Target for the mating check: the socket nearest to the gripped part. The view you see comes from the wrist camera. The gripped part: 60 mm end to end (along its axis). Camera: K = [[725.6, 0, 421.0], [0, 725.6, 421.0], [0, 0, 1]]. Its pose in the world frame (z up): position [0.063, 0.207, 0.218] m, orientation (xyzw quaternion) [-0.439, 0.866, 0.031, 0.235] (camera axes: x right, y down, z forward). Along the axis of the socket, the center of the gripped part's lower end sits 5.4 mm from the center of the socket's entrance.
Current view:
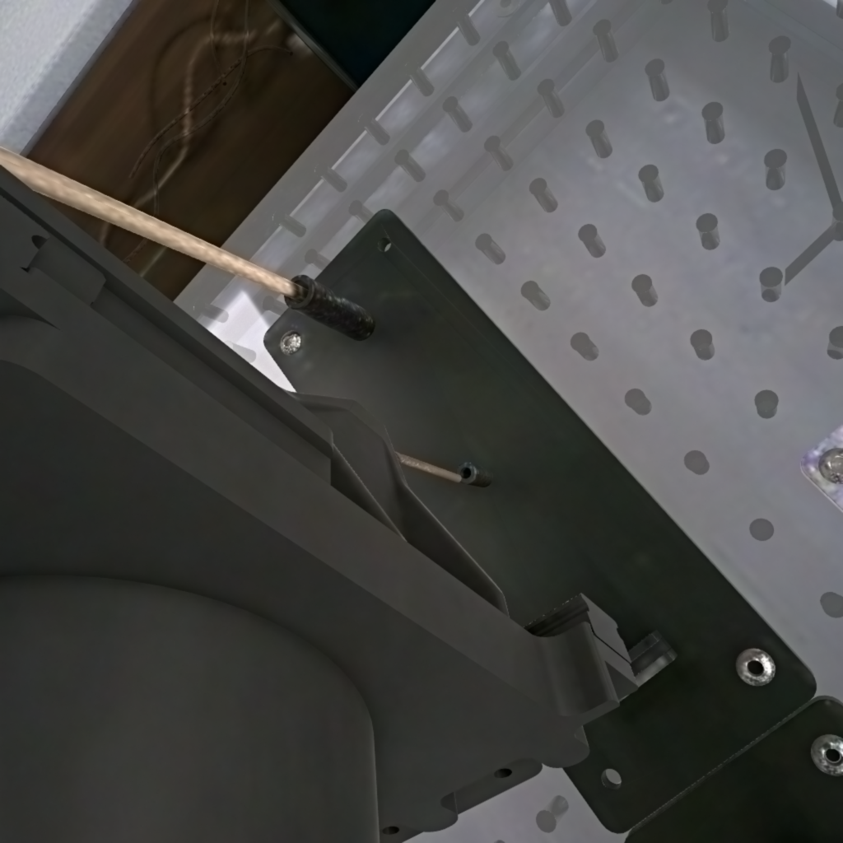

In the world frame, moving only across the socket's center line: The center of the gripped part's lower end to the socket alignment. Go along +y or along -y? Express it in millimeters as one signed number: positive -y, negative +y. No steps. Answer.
1
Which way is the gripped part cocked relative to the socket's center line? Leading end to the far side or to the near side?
near side
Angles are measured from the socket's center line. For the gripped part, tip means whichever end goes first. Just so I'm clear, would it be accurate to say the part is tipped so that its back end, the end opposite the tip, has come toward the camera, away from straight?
No
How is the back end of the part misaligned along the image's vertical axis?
Tilted up
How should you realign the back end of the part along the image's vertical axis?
Tilt it down
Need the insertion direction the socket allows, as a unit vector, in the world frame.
[0.00, 0.00, -1.00]
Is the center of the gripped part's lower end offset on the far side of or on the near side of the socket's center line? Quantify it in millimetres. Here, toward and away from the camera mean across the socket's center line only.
0 mm
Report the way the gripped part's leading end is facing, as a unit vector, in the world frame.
[-0.14, -0.04, -0.99]
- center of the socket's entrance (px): (465, 473)
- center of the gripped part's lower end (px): (458, 478)
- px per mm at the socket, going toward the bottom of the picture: 3.4
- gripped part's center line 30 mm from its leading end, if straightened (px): (411, 468)
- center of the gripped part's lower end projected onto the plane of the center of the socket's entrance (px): (465, 480)
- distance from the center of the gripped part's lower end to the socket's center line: 2 mm
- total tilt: 8°
